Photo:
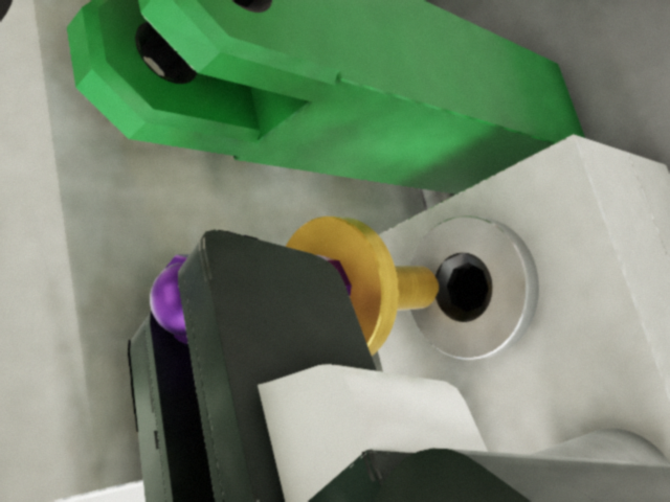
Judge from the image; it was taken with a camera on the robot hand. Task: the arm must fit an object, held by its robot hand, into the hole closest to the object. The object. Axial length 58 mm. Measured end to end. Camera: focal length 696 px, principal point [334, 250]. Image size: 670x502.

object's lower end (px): [428, 286]
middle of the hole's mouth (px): [462, 287]
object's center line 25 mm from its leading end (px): [337, 291]
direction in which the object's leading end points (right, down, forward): [0.69, 0.01, 0.72]
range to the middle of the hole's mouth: 12.8 cm
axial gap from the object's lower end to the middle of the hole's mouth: 0.5 mm
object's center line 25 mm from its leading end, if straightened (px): [335, 287]
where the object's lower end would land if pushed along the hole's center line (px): [430, 286]

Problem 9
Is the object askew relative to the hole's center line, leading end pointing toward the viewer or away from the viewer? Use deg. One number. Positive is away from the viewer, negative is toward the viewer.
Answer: 1

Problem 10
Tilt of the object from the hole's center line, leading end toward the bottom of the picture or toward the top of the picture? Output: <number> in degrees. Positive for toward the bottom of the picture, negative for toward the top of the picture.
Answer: -1

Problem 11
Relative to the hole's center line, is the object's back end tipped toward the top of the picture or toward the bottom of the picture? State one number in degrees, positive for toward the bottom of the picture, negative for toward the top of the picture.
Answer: 1

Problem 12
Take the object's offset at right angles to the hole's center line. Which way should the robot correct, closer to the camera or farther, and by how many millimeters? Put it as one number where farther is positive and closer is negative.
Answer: -7.1 mm
